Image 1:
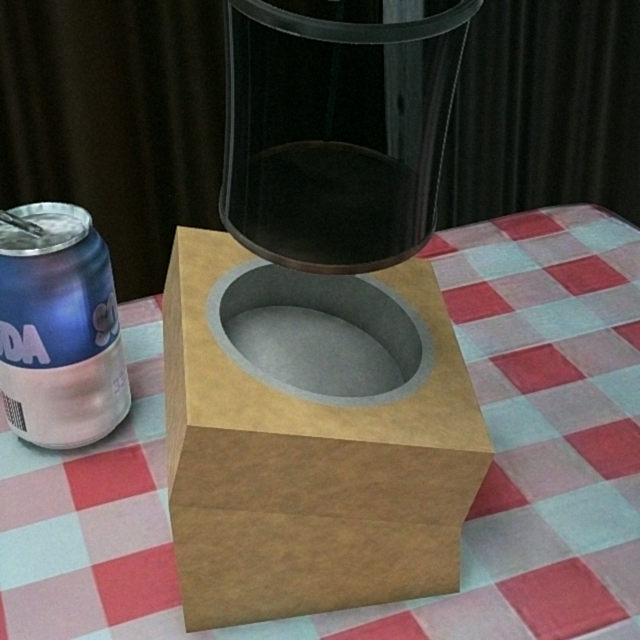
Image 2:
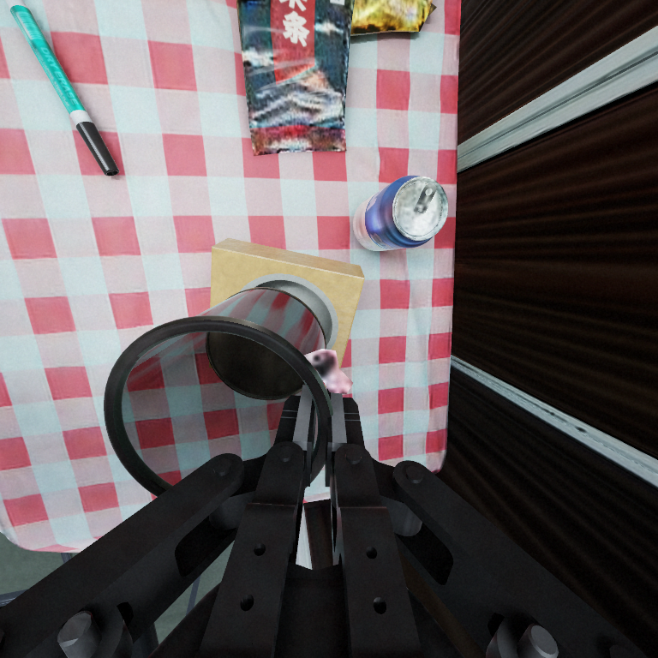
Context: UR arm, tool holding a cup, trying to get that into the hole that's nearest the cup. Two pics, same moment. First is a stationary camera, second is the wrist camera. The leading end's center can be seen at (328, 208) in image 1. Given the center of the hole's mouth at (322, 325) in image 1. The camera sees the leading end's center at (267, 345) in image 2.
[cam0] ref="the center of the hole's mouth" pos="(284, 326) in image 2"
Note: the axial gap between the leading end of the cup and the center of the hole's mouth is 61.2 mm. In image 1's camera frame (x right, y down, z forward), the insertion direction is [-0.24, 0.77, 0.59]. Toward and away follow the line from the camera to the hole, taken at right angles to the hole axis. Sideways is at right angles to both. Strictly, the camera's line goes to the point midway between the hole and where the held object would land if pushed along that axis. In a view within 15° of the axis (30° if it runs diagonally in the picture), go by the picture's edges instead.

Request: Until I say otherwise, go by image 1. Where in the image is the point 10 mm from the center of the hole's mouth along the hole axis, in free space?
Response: (328, 307)
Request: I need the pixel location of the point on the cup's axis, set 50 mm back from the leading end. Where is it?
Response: (338, 93)
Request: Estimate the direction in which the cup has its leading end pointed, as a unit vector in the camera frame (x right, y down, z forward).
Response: [-0.07, 0.76, 0.65]
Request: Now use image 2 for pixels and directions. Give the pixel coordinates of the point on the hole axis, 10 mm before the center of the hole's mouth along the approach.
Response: (282, 331)
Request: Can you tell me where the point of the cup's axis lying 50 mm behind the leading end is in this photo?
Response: (248, 376)
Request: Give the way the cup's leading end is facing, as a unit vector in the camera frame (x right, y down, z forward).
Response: [0.00, -0.28, 0.96]
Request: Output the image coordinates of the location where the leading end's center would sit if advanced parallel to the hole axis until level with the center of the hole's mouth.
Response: (280, 312)
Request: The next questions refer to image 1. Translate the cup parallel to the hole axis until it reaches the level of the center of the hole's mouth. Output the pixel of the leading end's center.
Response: (292, 330)
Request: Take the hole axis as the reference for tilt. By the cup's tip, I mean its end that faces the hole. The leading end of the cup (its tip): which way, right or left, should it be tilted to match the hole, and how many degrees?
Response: Left, 9°
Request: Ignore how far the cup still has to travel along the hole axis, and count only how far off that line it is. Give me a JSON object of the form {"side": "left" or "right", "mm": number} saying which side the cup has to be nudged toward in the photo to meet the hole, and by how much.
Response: {"side": "right", "mm": 12}
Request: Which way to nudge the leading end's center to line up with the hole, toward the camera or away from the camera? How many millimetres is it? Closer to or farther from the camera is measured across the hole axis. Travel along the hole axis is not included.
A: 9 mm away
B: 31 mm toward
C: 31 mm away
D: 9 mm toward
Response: A
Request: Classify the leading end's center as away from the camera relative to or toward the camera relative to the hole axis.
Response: Toward
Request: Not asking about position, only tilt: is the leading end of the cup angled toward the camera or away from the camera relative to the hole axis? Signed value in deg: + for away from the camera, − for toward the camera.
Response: 5
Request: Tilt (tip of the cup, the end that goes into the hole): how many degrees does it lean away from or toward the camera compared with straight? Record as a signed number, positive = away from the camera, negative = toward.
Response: 5°
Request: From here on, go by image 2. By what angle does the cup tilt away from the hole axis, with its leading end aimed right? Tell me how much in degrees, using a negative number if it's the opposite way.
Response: 4
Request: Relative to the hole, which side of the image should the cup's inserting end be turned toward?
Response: Left
